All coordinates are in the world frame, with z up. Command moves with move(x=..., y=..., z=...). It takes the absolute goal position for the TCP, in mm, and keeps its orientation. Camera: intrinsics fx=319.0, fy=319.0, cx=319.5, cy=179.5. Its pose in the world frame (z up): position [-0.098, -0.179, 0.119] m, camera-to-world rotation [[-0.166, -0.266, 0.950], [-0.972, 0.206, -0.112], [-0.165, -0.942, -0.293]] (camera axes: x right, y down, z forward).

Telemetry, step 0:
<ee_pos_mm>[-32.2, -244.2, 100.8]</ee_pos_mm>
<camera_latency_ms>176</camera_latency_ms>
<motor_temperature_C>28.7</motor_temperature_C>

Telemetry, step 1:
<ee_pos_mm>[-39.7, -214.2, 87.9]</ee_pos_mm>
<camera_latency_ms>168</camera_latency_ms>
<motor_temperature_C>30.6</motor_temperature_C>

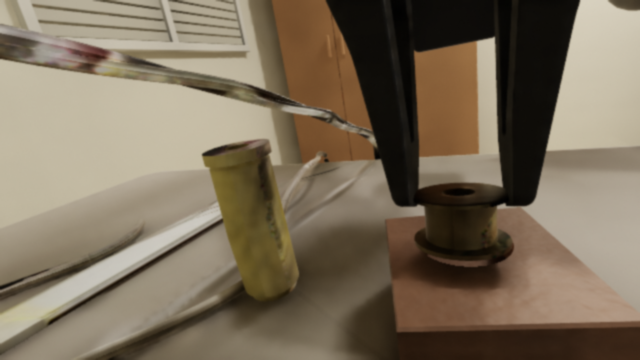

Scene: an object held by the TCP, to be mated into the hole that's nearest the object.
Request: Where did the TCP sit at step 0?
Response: [-32.2, -244.2, 100.8]
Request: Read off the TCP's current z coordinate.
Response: 87.9 mm
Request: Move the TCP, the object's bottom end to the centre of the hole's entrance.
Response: move(x=-32.2, y=-219.4, z=82.6)
